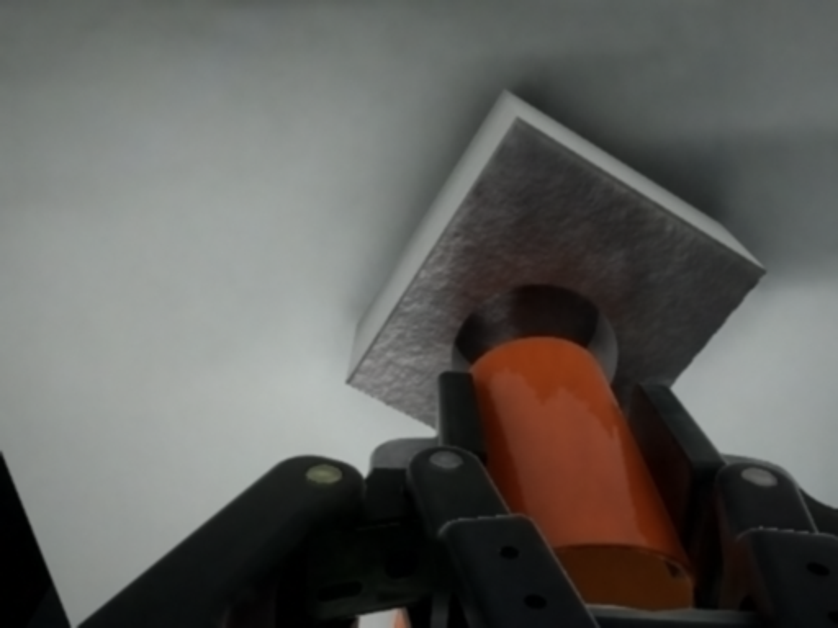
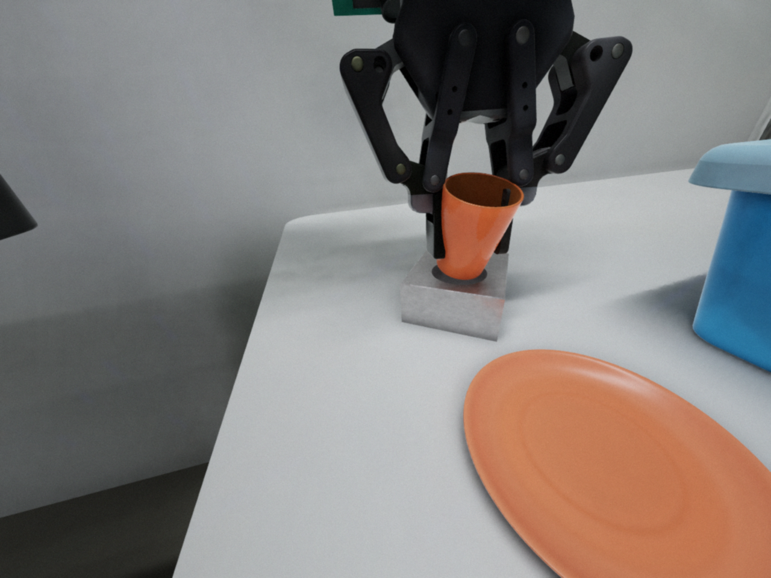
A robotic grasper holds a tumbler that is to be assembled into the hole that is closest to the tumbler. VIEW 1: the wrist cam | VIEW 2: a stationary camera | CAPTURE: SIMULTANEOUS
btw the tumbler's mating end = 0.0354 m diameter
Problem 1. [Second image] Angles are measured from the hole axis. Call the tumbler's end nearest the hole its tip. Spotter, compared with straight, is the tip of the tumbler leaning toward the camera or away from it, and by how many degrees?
Away from the camera, 14°
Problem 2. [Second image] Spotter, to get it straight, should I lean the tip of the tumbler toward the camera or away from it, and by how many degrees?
Toward the camera, 14°
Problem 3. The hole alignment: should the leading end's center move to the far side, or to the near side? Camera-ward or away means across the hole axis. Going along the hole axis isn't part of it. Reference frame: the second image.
Far side
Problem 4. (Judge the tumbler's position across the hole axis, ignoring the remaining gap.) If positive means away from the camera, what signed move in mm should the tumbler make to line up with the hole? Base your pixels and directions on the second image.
+2.9 mm
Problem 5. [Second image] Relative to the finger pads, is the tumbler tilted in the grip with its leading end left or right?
Left
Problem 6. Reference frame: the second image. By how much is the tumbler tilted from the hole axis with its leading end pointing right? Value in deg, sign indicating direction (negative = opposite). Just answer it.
-10
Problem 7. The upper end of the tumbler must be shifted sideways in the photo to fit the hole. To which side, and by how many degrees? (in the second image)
Left, 10°
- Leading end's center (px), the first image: (531, 386)
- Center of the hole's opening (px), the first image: (534, 360)
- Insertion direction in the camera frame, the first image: [0.01, -0.42, 0.91]
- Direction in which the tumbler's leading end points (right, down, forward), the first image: [-0.05, -0.66, 0.75]
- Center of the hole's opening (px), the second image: (458, 271)
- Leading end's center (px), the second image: (459, 264)
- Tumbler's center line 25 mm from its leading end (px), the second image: (469, 233)
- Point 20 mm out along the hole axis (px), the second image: (461, 244)
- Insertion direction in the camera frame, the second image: [0.07, 0.87, 0.50]
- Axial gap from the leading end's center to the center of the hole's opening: 6.7 mm
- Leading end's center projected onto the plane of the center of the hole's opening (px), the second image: (458, 273)
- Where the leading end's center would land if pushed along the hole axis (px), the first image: (528, 371)
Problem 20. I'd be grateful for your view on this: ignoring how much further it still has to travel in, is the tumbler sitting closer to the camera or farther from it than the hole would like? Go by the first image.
farther
